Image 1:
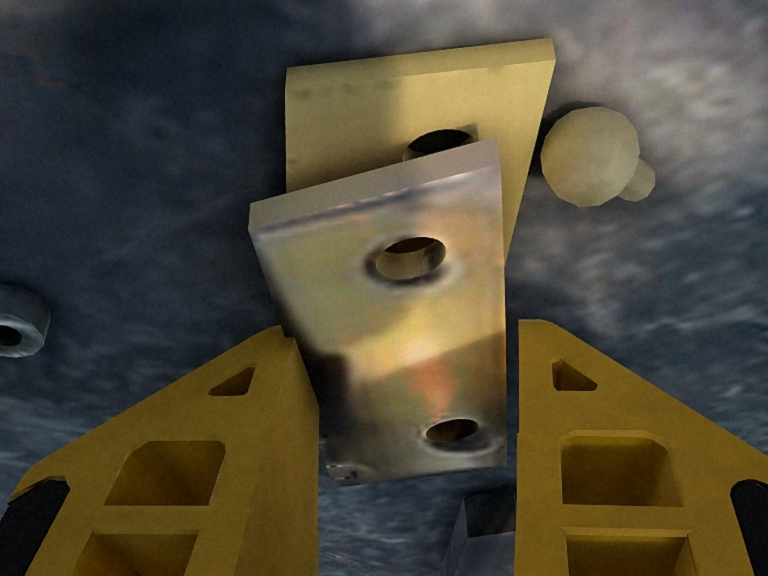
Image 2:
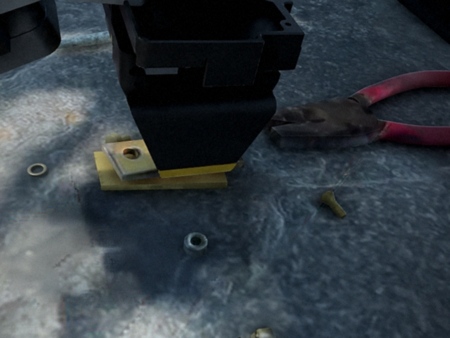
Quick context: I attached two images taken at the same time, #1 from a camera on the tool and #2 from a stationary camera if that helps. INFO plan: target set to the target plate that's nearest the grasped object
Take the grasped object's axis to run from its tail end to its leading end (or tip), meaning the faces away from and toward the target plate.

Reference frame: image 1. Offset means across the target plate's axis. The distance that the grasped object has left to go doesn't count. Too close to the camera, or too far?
Too far.
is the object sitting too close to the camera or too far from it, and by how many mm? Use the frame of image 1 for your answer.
too far from the camera, 7 mm
